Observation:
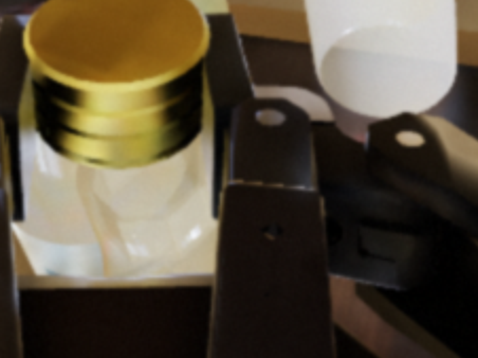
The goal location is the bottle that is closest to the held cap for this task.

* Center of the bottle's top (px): [144, 165]
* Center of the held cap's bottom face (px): [119, 104]
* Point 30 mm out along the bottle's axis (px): [112, 69]
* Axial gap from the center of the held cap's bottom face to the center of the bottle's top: 30 mm
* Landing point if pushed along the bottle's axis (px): [152, 200]
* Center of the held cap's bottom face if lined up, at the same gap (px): [112, 70]
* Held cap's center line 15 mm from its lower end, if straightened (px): [100, 48]

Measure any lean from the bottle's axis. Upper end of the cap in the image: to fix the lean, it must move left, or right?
left

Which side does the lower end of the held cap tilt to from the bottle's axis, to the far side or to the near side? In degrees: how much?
Near side, 2°

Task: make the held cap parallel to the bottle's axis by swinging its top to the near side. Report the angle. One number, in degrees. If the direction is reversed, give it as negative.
2

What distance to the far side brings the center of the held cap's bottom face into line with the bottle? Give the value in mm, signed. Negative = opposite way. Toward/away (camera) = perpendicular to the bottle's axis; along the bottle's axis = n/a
10

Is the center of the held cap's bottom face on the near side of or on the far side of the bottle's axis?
Near side
